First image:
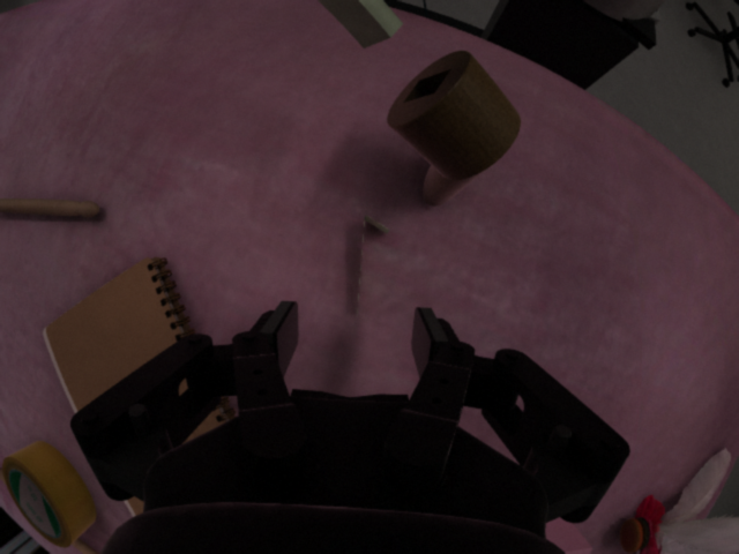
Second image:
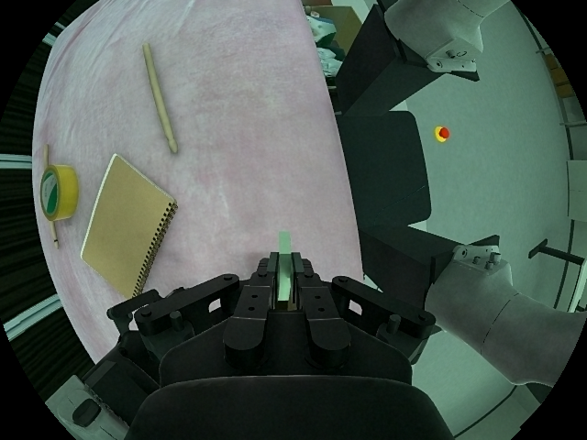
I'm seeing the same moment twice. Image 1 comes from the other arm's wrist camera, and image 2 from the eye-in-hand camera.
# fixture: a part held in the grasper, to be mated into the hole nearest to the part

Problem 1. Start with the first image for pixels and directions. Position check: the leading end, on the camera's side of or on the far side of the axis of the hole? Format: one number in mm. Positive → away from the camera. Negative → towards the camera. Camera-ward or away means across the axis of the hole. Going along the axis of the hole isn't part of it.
-1.2

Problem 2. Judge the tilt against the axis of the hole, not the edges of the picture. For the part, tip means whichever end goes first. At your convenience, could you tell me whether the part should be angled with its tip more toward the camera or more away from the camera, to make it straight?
Toward

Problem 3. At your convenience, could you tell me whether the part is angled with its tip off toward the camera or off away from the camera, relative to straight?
Away

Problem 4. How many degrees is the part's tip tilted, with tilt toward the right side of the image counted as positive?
-5°

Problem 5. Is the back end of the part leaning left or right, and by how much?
Right, 5°

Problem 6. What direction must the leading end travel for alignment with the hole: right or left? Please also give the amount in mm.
left, 2.9 mm

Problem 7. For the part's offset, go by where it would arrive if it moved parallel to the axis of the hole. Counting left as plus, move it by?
2.9 mm

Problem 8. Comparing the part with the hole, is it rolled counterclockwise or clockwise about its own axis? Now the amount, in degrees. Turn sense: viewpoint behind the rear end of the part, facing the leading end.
counterclockwise, 1°

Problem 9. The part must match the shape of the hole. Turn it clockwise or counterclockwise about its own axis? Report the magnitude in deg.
clockwise, 1°

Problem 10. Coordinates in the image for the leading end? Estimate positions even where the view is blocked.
(382, 36)

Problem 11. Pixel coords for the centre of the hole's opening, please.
(426, 86)

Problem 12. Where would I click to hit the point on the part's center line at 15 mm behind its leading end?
(358, 10)

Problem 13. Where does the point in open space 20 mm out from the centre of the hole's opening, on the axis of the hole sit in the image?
(393, 55)

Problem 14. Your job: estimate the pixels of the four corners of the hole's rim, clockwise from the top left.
(419, 80), (451, 68), (434, 93), (402, 103)

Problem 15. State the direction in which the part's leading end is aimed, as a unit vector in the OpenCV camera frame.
[0.65, 0.42, 0.63]

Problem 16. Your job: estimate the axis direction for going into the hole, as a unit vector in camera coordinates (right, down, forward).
[0.73, 0.46, 0.51]

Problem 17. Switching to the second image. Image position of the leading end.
(282, 291)

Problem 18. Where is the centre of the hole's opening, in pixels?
(281, 304)

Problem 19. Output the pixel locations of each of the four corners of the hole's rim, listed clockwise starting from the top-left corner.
(273, 294), (288, 294), (288, 313), (273, 314)

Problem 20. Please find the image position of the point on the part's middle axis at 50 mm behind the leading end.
(283, 263)

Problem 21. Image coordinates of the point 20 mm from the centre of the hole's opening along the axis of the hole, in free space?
(281, 294)

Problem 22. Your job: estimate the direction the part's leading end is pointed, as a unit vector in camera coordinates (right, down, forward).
[-0.06, 0.70, 0.71]

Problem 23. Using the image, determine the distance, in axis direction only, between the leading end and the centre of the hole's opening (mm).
29.2 mm

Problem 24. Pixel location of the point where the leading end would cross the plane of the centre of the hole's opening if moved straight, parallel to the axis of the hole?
(282, 306)

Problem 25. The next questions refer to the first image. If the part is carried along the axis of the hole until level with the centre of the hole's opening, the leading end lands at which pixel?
(431, 82)
